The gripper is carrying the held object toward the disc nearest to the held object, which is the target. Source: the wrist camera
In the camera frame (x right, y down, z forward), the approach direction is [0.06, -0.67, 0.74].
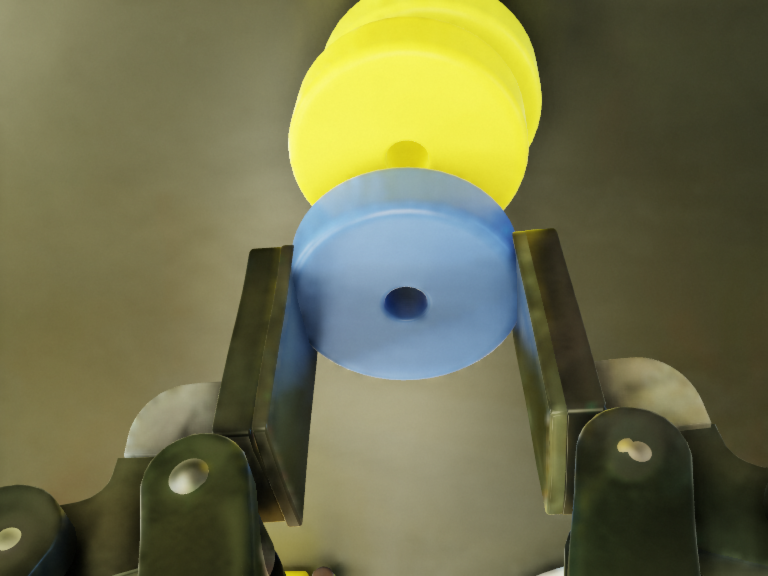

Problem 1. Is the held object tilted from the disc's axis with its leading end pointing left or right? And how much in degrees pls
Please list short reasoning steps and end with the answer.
Leading end at [404, 258]
10 mm back along its center line: [405, 300]
If it were straight, that would be at [402, 300]
The difference has a component of 3.7 px right
At about 6.58 px/mm, that's 3.7 / 6.58 = 0.6 mm
Its back end leans asin(0.6 / 10) = 3° that way, so its leading end points left
=> left, 3 degrees
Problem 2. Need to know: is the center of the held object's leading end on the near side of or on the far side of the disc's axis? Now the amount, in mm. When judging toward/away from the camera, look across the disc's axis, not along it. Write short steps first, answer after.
Leading end at [404, 258], disc at [407, 160]
Gap along the axis ≈ 3.0 mm
Pushed straight on, it lands at [405, 246]
Its miss has a component of 85.9 px to the far side
Scale that way ≈ 5.15 px/mm
Offset = 85.9 / 5.15 = 16.7 mm
=> far side, 16.7 mm
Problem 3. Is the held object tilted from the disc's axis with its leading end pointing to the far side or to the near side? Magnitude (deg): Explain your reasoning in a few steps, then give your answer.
If it were straight, the held object would be seen about 40° from end-on
It's seen about 40° from end-on
Its back end leans 40 - 40 = 0°
=> 0 degrees
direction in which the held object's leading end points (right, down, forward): [0.00, -0.67, 0.75]
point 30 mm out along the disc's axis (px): [398, 296]
